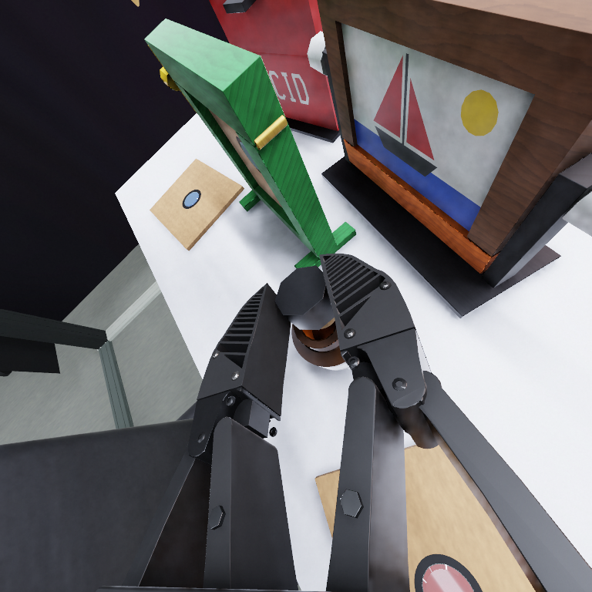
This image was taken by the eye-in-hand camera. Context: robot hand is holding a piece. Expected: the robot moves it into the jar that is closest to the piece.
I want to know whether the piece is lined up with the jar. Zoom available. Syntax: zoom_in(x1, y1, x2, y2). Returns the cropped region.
zoom_in(270, 260, 370, 360)
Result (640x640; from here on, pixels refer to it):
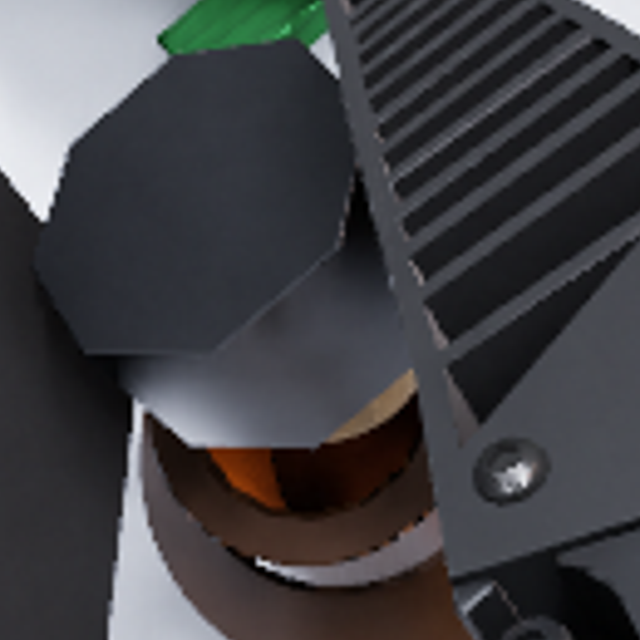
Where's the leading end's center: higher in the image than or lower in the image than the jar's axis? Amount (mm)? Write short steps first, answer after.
Leading end at (341, 349), jar at (307, 391)
Gap along the axis ≈ 4.1 mm
Pushed straight in, it lands at (352, 361)
Its miss has a component of 25.9 px up in the image
Scale that way ≈ 9.87 px/mm
Offset = 25.9 / 9.87 = 2.6 mm
Answer: 2.6 mm higher
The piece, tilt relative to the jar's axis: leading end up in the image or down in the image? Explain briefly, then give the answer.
Leading end at (341, 349)
20 mm back along its center line: (242, 245)
If it were straight, that would be at (278, 283)
The difference has a component of 46.0 px up in the image
At about 11.03 px/mm, that's 46.0 / 11.03 = 4.2 mm
Its rear end leans asin(4.2 / 20) = 12° that way, so its leading end points down in the image
Answer: down
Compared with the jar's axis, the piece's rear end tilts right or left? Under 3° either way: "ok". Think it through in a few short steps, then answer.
Leading end at (341, 349)
20 mm back along its center line: (242, 245)
If it were straight, that would be at (278, 283)
The difference has a component of 37.5 px left
At about 11.3 px/mm, that's 37.5 / 11.3 = 3.3 mm
Its rear end leans asin(3.3 / 20) = 9° that way, so its leading end points right
Answer: left
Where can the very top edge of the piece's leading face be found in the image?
(346, 259)
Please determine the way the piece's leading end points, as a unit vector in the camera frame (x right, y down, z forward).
[0.50, 0.50, 0.70]
